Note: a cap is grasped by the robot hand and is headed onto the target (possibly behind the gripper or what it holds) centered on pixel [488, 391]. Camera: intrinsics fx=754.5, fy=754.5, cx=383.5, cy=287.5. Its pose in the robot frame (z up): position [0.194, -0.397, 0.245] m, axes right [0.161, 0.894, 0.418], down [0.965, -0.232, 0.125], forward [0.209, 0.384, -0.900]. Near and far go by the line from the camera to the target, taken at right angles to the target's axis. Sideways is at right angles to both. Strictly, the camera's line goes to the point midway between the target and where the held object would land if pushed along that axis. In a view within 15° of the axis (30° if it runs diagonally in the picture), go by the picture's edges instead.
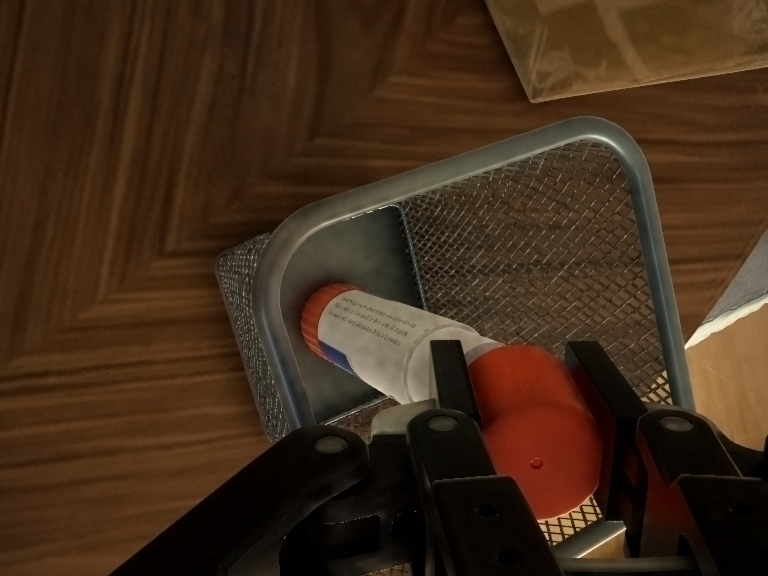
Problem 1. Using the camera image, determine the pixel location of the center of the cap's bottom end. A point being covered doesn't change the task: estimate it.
(514, 400)
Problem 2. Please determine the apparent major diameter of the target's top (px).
99 px
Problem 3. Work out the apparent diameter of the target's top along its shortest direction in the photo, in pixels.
81 px
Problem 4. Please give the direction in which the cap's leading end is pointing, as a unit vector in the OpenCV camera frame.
[0.00, -0.32, 0.95]
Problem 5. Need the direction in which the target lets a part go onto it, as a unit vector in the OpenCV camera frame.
[-0.42, -0.12, 0.90]
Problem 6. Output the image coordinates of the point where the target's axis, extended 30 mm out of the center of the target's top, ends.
(571, 429)
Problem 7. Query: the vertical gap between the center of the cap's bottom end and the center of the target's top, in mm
10.6 mm
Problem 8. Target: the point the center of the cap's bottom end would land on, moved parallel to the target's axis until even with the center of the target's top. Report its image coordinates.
(488, 388)
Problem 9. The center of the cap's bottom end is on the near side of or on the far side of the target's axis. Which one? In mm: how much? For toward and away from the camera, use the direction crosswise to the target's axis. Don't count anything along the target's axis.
near side, 0.4 mm
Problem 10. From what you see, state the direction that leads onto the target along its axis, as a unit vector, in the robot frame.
[0.00, 0.00, -1.00]
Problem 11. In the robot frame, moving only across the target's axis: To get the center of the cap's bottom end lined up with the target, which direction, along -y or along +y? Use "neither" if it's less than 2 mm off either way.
neither
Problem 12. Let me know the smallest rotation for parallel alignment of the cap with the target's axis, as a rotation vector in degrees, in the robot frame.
[-26, -6, 0]
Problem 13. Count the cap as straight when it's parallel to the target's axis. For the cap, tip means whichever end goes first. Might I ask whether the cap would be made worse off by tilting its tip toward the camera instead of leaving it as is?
No
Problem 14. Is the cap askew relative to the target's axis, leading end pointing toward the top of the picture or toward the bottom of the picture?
up
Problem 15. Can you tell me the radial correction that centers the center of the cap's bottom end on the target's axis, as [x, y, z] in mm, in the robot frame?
[0.6, 0.0, 0.0]
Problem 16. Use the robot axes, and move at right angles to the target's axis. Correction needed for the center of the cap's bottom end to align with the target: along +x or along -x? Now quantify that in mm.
+x, 0.6 mm
